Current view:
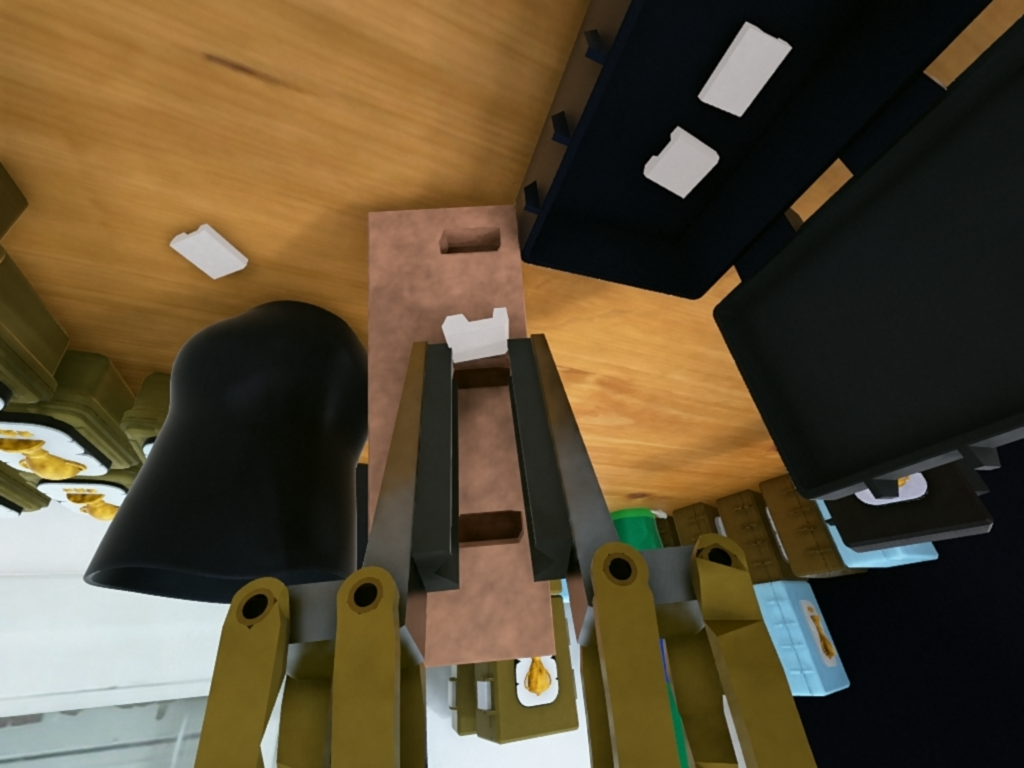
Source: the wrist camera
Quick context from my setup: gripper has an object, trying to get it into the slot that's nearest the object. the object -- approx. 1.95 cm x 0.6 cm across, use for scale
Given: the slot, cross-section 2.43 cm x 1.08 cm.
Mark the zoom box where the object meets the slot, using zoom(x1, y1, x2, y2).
zoom(400, 280, 540, 420)
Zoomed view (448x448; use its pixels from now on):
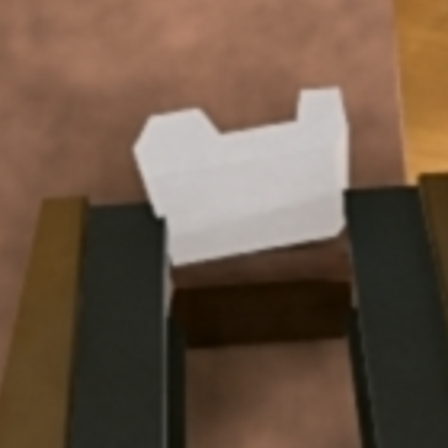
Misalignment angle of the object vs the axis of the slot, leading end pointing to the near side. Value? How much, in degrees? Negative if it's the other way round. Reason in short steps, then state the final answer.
If it were straight, the object would be seen about 18° from end-on
It's seen about 23° from end-on
Its tail end leans 23 - 18 = 5° to the far side, so its leading end points to the near side
=> 5
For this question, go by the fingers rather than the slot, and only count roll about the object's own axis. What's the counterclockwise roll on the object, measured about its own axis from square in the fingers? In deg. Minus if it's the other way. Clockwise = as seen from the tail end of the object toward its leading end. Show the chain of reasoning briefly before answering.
Across its leading end, its midline runs from (164, 240) to (344, 207)
Square in the fingers, that would run from (163, 231) to (345, 216)
So it's rolled about 6° counterclockwise
=> 6
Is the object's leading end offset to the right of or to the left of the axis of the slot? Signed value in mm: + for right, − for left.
2.2
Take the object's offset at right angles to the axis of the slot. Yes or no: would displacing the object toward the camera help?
Yes
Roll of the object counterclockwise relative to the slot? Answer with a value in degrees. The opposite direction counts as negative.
7
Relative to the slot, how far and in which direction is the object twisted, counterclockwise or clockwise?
It's twisted 7° counterclockwise.
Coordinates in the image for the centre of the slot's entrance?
(249, 298)
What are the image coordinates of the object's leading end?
(255, 224)
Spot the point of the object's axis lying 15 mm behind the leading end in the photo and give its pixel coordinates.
(245, 163)
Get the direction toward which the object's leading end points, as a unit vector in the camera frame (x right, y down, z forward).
[-0.01, 0.31, 0.95]
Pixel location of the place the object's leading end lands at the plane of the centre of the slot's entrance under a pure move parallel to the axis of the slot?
(259, 251)
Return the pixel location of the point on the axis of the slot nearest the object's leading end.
(243, 274)
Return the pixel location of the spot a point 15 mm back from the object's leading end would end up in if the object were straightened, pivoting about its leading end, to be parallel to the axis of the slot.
(247, 177)
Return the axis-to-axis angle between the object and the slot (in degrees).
5°
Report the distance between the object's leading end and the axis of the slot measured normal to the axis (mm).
5.7 mm
